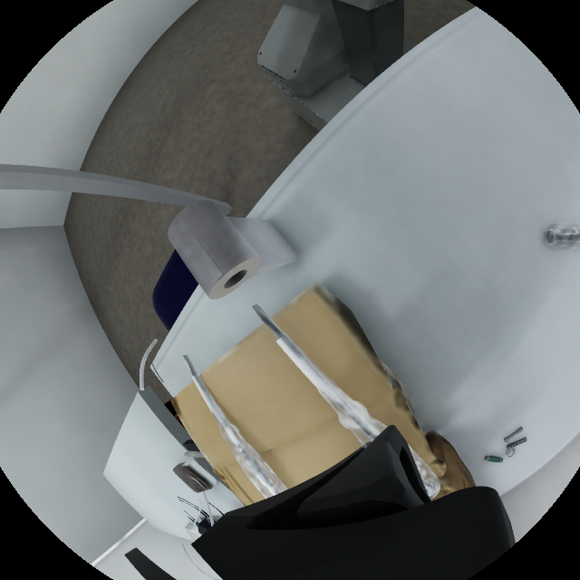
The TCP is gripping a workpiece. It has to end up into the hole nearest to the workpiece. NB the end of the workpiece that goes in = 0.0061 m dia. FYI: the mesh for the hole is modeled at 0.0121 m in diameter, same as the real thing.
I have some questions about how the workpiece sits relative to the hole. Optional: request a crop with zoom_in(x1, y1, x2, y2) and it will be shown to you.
zoom_in(200, 270, 330, 400)
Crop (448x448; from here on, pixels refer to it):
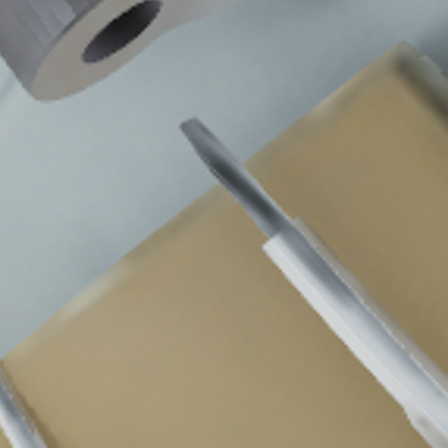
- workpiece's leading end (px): (187, 121)
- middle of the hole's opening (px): (122, 31)
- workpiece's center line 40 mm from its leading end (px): (409, 374)
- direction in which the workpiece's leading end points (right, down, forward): [-0.66, -0.75, 0.09]

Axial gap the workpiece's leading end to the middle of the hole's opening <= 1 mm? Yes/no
no
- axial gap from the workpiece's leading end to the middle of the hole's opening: 13.6 mm
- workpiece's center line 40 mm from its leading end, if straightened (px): (404, 380)
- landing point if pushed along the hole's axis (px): (118, 34)

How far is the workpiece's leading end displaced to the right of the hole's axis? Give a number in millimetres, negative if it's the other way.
-0.5

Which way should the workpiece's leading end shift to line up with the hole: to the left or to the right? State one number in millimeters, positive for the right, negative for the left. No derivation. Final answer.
0.5
